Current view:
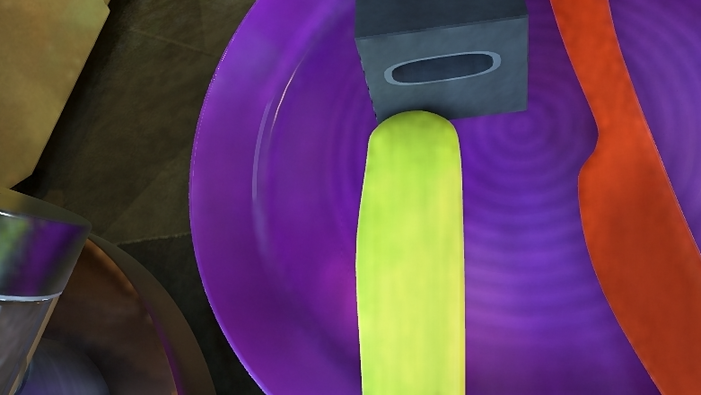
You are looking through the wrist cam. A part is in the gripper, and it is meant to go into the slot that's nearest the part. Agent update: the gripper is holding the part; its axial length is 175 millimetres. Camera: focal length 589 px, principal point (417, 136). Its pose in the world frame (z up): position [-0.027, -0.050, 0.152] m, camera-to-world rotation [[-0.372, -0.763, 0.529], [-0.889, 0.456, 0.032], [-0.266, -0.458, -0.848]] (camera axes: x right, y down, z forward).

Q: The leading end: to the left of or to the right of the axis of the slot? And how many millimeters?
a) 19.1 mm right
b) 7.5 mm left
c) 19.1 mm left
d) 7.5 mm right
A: b
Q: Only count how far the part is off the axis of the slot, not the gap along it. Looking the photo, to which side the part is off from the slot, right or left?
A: Left
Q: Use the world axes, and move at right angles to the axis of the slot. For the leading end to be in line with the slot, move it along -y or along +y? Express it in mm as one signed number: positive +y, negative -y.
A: -10.0
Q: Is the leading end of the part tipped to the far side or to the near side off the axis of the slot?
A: Far side
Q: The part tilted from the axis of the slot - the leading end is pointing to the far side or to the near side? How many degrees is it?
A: 5 degrees to the far side
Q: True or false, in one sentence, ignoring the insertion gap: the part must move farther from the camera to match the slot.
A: False, it must not move farther from the camera.
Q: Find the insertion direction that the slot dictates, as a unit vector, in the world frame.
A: [0.94, -0.28, -0.20]
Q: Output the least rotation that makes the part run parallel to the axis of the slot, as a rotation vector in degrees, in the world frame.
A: [-2, -5, 0]
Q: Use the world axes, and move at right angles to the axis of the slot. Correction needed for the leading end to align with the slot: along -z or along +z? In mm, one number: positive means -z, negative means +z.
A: -9.8
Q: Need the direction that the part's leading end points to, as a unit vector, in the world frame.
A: [0.92, -0.27, -0.29]
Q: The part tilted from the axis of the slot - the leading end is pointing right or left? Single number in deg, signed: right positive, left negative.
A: 1
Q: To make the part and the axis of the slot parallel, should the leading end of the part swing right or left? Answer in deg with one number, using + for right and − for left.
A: -1
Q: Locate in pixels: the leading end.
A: (410, 113)
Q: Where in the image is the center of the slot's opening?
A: (442, 68)
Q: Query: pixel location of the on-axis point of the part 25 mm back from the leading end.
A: (412, 201)
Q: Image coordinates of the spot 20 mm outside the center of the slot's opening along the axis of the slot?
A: (450, 142)
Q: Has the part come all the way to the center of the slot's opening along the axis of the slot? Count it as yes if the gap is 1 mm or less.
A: Yes
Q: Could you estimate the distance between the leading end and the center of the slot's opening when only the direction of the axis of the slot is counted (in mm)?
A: 0.7
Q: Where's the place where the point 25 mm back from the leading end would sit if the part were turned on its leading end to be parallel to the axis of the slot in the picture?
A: (416, 208)
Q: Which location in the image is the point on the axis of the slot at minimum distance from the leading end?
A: (442, 71)
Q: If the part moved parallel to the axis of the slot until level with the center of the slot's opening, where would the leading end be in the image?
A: (410, 111)
